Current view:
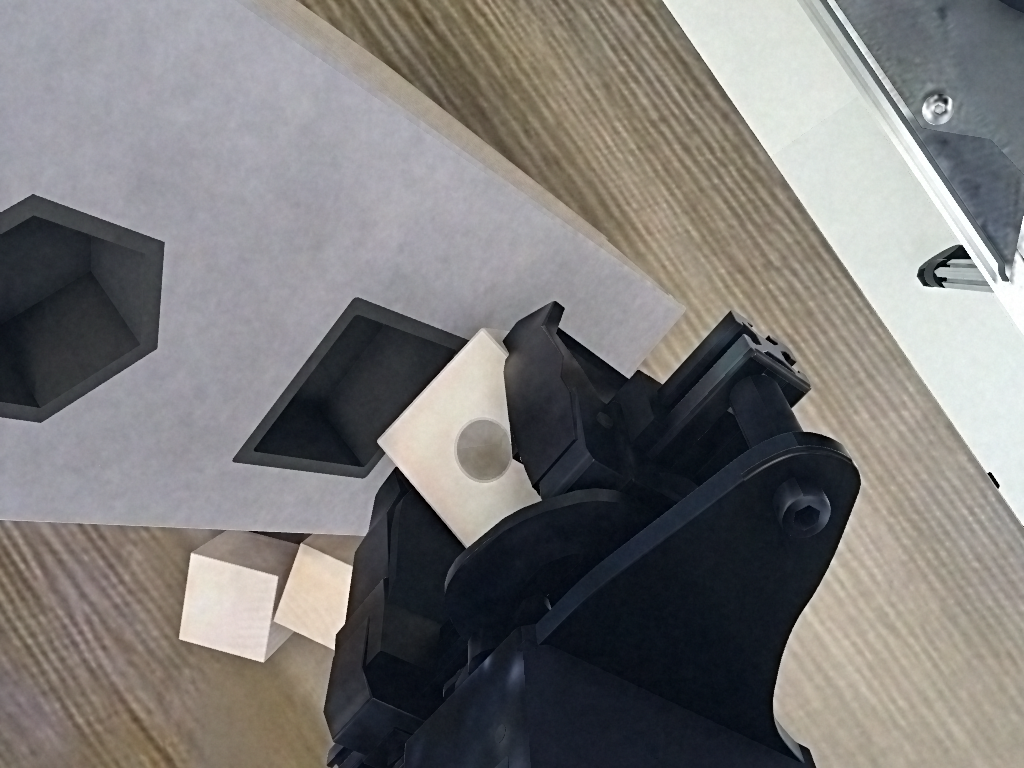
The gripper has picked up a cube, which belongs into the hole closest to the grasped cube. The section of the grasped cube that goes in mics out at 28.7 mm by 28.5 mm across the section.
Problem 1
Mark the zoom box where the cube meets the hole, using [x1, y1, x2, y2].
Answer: [170, 70, 670, 570]
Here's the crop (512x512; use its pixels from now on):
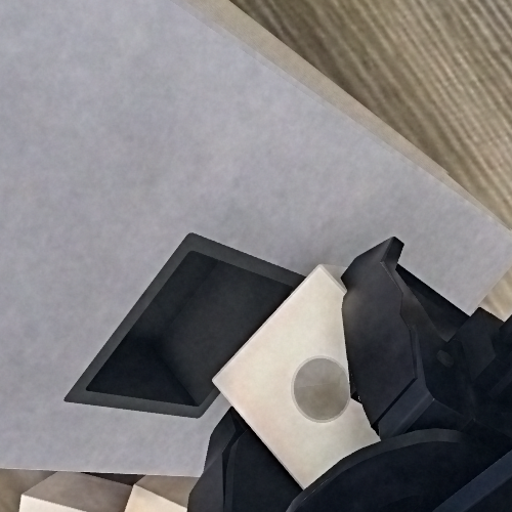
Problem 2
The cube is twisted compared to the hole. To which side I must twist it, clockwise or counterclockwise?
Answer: Clockwise
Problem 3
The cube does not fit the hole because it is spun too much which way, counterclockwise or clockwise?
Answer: counterclockwise
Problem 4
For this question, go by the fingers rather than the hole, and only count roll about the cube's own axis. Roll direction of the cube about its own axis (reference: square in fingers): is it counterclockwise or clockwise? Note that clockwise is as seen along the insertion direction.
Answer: clockwise
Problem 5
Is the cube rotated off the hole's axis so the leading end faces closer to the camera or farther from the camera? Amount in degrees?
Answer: closer, 12.1°
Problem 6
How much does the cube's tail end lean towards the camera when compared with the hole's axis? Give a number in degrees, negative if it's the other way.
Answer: -12.1
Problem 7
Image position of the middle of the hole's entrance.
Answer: [195, 335]
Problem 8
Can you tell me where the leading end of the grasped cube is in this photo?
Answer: [300, 321]
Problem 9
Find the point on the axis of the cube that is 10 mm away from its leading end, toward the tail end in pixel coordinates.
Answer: [336, 362]
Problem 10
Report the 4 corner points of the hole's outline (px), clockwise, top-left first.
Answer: [190, 249], [294, 287], [199, 406], [83, 390]
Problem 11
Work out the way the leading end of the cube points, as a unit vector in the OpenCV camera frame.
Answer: [-0.64, -0.71, 0.29]
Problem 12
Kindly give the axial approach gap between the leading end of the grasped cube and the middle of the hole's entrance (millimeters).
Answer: 11.7 mm
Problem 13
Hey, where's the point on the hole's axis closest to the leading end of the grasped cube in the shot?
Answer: [230, 378]
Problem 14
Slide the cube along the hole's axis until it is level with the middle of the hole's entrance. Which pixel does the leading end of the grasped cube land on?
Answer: [264, 281]
